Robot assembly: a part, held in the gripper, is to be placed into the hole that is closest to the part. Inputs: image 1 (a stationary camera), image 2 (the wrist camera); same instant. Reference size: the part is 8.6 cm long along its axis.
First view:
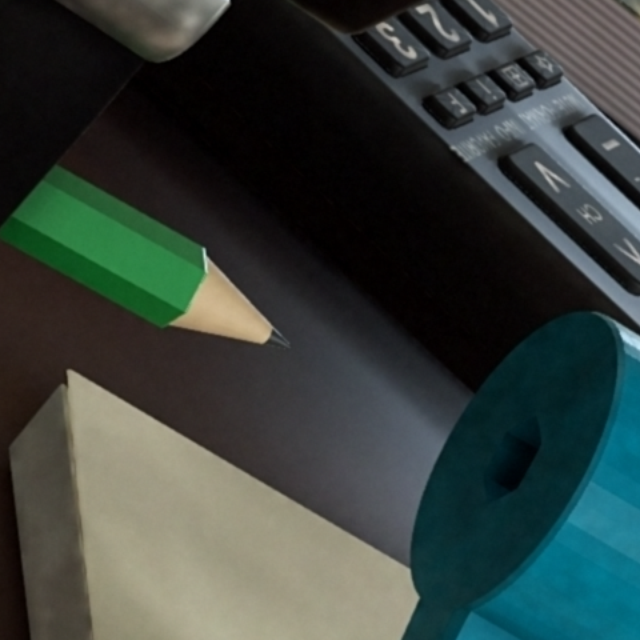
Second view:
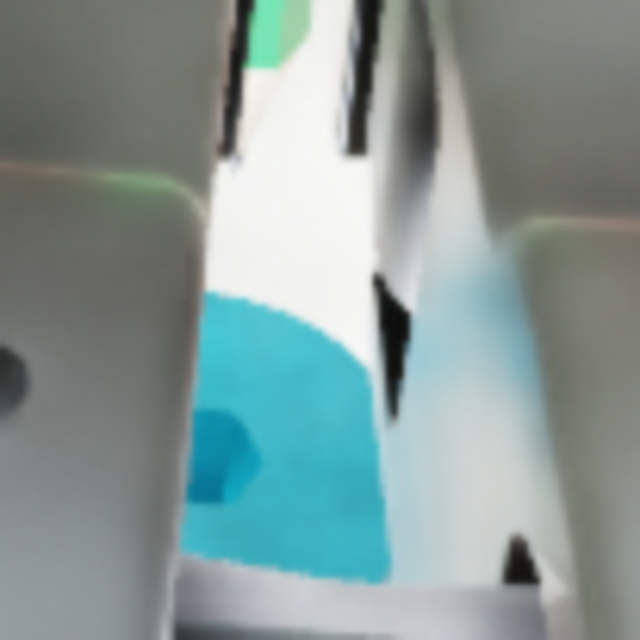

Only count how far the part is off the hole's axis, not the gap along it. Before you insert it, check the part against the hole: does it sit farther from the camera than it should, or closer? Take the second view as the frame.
Farther
